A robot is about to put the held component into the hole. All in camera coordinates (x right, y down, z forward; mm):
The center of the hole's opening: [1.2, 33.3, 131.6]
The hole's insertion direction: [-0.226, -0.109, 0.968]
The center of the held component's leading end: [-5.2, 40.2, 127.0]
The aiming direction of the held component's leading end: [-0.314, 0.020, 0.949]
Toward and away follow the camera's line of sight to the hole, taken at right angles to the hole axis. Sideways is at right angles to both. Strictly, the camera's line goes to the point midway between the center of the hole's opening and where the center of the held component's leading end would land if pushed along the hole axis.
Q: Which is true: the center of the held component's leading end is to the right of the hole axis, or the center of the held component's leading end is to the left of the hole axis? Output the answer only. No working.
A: Left

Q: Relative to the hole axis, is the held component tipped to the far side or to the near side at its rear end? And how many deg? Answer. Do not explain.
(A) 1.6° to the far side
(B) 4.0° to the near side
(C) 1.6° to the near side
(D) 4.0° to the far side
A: B

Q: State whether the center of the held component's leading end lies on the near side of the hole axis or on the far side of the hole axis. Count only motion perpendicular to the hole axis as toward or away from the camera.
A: Far side

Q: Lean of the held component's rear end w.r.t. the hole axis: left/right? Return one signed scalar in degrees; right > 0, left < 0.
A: 8.1
